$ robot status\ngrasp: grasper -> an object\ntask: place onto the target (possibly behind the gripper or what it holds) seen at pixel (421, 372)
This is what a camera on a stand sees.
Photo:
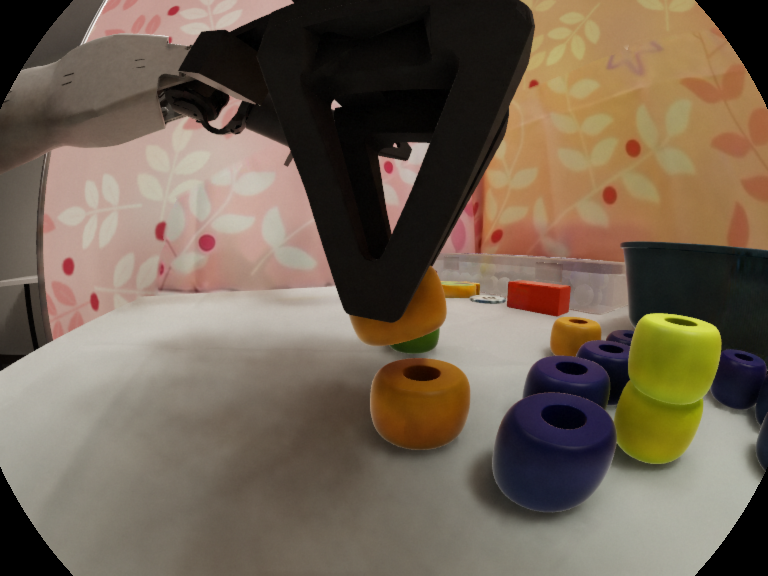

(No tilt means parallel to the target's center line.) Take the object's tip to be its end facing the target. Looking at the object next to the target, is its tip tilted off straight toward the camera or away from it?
Its tip is tilted off toward the camera.

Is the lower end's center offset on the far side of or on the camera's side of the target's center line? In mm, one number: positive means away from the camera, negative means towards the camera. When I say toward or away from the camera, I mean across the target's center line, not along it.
+8.7

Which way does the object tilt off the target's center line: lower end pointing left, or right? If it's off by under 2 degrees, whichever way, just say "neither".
Right
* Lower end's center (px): (404, 333)
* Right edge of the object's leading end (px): (446, 322)
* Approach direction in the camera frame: [0.00, 0.99, 0.13]
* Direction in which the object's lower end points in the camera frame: [0.26, 0.97, 0.02]
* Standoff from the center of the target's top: 8.6 mm
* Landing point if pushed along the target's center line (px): (403, 360)
